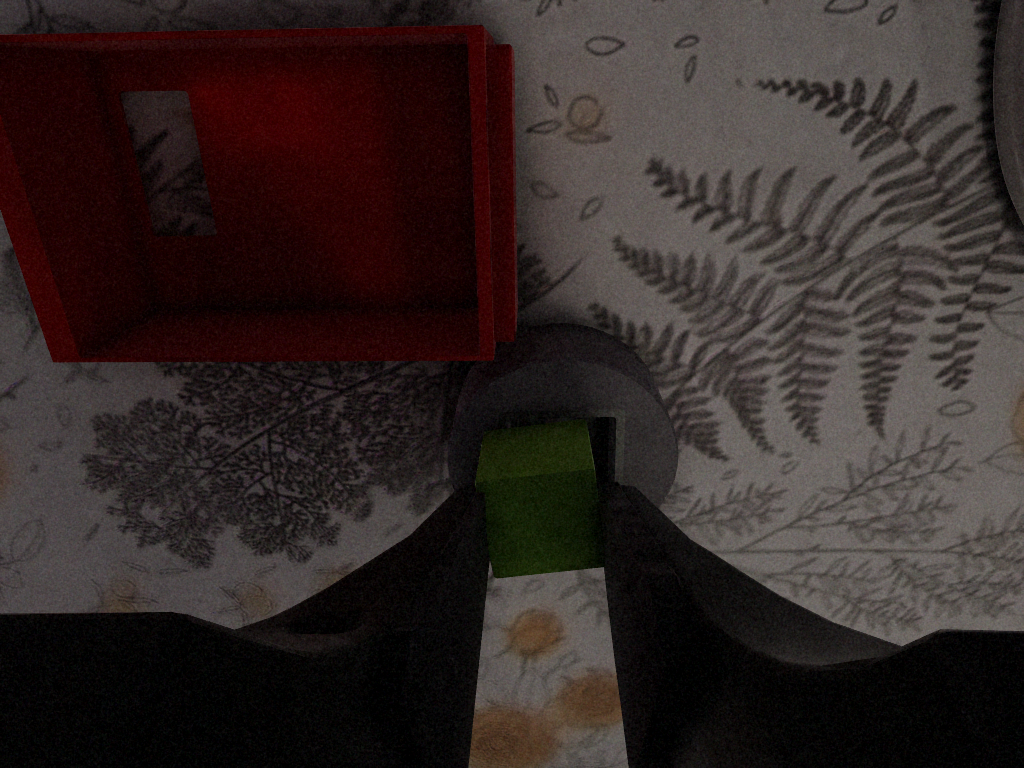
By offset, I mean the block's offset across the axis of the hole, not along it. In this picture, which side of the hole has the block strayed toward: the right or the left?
It has strayed toward the left.

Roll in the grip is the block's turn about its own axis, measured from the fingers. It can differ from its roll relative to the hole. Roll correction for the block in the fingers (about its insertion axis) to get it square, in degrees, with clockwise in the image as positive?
7°

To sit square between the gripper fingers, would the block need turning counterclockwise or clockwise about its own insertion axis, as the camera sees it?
Clockwise

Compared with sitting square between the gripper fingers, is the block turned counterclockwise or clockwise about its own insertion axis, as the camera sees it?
Counterclockwise

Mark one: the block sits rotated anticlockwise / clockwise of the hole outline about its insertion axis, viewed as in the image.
anticlockwise

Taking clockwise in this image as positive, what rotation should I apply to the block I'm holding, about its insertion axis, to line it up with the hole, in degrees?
+6°

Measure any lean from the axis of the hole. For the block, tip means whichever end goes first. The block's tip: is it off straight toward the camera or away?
Away, by 4°.
